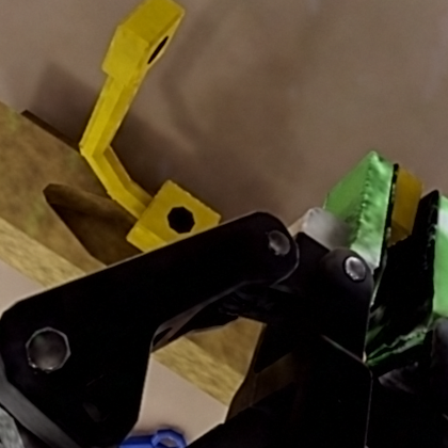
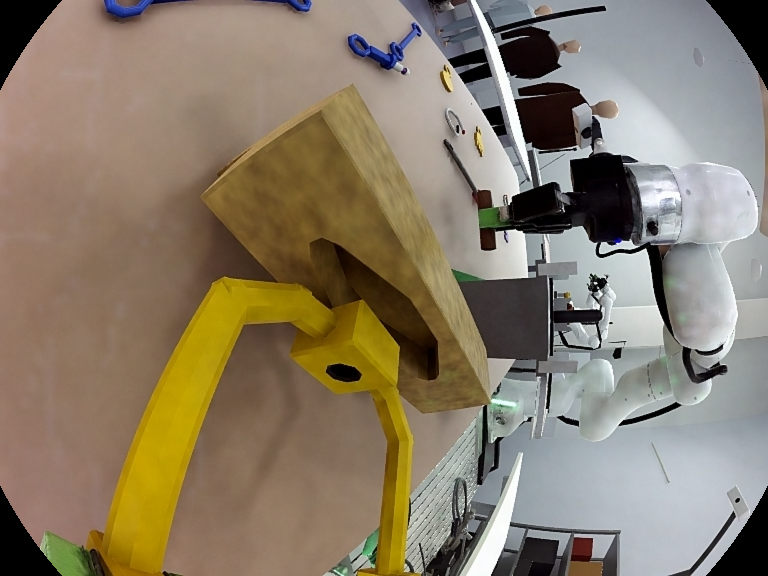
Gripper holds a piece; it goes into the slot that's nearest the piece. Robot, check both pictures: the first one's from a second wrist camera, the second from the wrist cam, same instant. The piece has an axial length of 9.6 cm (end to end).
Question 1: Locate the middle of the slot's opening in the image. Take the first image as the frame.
(136, 246)
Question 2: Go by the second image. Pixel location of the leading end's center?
(351, 331)
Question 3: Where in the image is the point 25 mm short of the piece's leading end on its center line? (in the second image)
(338, 400)
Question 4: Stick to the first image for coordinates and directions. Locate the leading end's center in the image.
(167, 234)
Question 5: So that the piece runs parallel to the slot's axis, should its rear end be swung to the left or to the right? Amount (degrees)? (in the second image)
1° right
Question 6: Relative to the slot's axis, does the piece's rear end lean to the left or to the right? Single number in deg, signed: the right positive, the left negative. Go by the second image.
-1
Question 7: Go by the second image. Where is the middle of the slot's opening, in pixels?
(389, 330)
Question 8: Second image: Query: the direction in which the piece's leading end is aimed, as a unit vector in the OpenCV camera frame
[0.09, -0.69, 0.72]
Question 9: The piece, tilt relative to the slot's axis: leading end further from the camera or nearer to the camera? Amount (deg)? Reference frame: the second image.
4° further
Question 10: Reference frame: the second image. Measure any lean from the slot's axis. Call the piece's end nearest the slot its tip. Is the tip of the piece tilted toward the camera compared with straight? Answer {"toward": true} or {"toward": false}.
{"toward": false}
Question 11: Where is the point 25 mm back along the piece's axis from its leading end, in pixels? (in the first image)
(189, 210)
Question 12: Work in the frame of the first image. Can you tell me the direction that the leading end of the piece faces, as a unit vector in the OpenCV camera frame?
[-0.43, 0.51, 0.74]
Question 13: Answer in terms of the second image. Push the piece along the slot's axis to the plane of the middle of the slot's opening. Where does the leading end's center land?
(353, 323)
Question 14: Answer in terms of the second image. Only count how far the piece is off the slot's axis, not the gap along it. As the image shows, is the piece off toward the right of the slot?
No
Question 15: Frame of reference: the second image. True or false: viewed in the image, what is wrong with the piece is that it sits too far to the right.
False
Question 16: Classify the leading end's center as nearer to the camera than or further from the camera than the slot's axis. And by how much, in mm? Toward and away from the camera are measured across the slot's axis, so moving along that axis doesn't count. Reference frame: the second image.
1 mm nearer
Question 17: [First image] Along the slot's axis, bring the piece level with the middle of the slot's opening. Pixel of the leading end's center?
(165, 238)
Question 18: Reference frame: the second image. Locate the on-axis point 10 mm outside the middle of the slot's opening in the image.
(387, 355)
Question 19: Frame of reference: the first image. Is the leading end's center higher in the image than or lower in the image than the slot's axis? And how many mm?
6 mm higher
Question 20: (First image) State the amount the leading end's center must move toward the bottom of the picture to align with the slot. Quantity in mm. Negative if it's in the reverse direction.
6
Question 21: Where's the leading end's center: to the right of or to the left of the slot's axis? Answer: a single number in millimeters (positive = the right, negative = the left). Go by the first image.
11
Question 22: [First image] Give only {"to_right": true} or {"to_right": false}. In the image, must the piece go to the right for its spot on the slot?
{"to_right": false}
